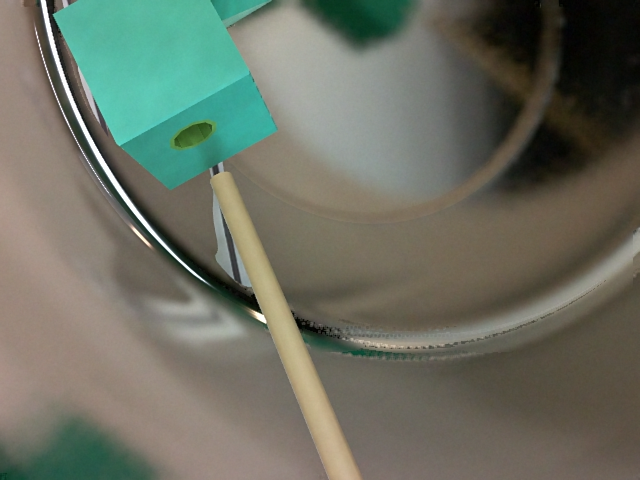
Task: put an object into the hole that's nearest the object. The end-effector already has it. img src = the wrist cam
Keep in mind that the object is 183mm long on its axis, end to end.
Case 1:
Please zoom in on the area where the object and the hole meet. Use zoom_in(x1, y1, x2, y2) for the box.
zoom_in(110, 60, 350, 300)
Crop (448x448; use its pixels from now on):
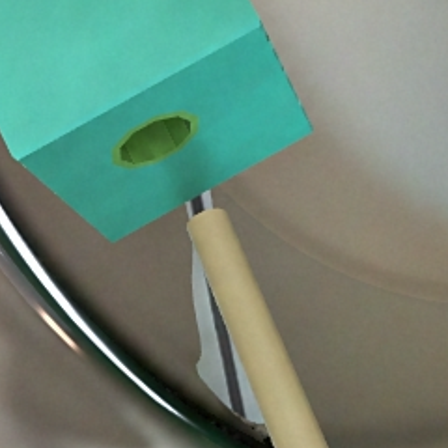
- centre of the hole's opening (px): [155, 140]
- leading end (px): [206, 220]
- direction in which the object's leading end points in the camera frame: [-0.39, -0.85, 0.35]
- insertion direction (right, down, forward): [-0.47, -0.85, 0.24]
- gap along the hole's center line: 11.7 mm
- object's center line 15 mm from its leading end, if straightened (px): [273, 346]
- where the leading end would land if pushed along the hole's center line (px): [157, 126]

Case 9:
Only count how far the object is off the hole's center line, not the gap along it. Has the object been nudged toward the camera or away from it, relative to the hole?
Toward it

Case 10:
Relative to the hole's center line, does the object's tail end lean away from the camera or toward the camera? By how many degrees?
toward, 6°

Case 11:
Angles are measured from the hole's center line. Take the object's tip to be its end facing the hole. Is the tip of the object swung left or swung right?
It's swung right.

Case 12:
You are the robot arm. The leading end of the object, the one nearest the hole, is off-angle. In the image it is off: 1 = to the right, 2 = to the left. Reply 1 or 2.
1
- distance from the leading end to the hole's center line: 2.9 mm
